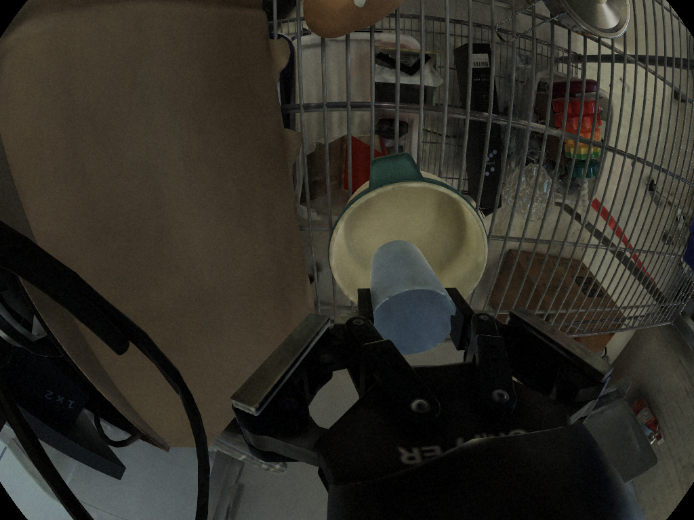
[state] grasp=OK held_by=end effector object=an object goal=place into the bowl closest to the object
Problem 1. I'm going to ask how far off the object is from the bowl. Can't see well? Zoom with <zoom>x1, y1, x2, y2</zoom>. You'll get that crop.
<zoom>260, 110, 570, 420</zoom>
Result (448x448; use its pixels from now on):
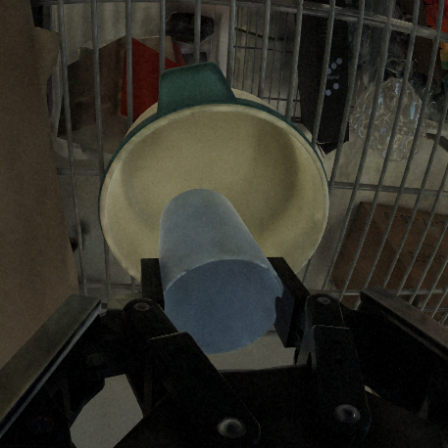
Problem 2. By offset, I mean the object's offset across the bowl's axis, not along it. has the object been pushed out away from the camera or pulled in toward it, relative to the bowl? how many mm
pulled in toward the camera, 6.7 mm
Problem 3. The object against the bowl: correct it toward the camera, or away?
away
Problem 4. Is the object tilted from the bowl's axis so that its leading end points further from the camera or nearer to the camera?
further
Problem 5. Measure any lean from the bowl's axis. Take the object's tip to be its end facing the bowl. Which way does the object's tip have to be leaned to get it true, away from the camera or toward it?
Toward
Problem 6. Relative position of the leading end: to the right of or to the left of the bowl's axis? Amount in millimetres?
left, 10.2 mm
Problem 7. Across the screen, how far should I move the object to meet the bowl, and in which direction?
10.2 mm to the right
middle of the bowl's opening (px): [217, 220]
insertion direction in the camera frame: [0.10, -0.54, 0.84]
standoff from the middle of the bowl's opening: 8.8 mm
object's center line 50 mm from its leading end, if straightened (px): [202, 288]
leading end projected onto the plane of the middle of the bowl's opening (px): [196, 212]
